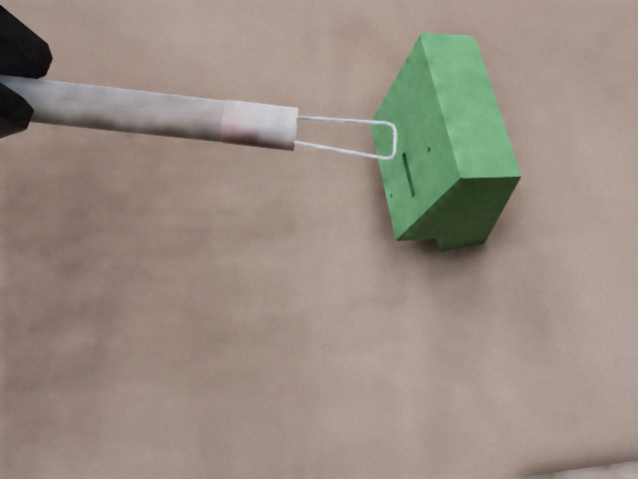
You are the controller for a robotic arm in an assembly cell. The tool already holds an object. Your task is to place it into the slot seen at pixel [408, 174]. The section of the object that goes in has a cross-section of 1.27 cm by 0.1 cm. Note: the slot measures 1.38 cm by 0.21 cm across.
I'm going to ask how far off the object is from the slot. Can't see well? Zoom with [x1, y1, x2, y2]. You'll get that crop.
[230, 50, 470, 290]
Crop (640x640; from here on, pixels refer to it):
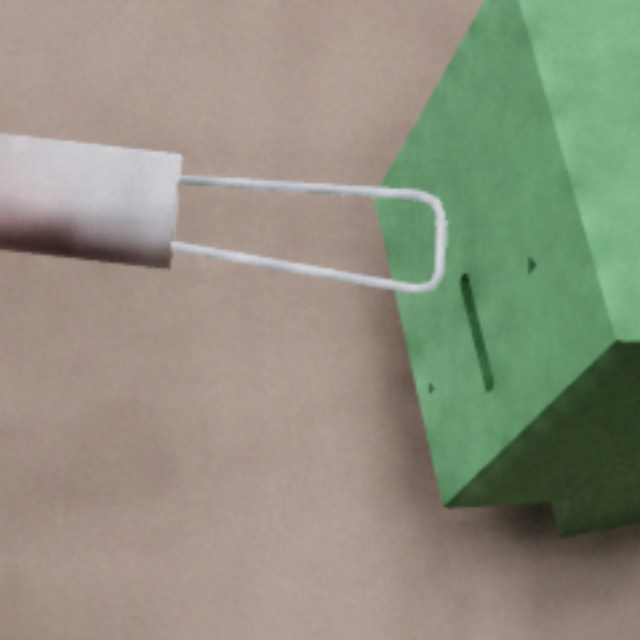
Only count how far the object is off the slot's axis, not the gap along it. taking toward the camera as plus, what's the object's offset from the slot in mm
-3.4 mm
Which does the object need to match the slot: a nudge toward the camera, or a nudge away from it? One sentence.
It needs a nudge toward the camera.
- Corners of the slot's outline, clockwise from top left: (466, 269), (495, 386), (486, 395), (458, 280)
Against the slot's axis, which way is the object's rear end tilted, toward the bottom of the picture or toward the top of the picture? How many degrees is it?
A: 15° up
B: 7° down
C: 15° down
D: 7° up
D
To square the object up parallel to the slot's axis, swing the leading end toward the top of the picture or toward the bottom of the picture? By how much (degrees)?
Up, 7°
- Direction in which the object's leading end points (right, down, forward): [0.99, 0.10, 0.03]
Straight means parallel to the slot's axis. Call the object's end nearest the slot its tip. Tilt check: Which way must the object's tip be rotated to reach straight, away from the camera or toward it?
The tip must be rotated 15° away from the camera.
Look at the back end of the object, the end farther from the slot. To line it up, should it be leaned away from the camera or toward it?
Toward it
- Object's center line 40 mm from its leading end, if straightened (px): (67, 247)
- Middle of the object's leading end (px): (445, 244)
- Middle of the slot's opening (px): (476, 332)
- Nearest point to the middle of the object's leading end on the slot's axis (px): (458, 332)
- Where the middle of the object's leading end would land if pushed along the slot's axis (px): (463, 244)
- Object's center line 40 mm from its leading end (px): (66, 202)
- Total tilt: 17°
